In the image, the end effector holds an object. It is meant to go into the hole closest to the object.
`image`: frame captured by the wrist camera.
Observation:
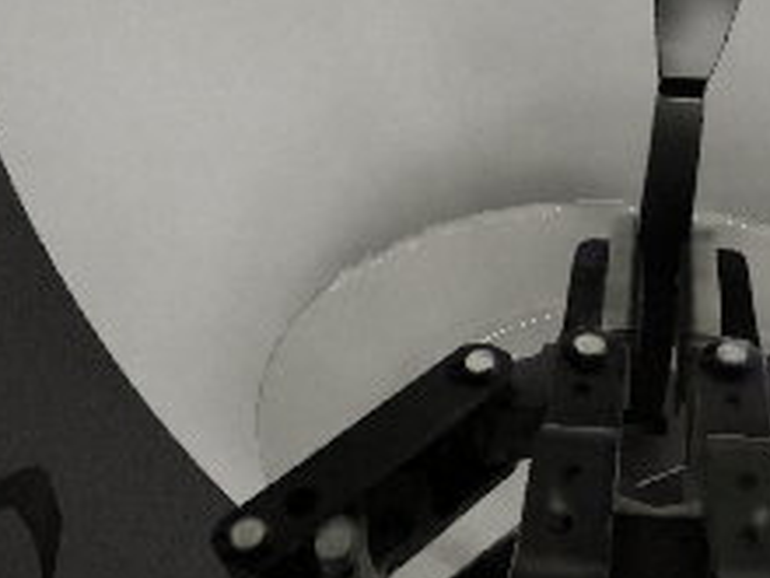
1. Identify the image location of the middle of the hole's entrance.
(638, 423)
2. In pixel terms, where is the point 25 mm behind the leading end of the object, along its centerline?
(645, 369)
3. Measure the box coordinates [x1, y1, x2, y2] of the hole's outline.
[607, 411, 668, 436]
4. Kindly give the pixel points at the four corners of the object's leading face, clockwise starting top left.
(617, 414), (659, 415), (659, 425), (617, 423)
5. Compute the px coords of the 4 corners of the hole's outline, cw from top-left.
(608, 411), (667, 415), (668, 436), (607, 432)
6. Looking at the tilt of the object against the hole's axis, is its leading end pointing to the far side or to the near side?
far side
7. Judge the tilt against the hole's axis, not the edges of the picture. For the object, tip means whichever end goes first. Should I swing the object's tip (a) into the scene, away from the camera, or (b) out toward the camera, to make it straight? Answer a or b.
b
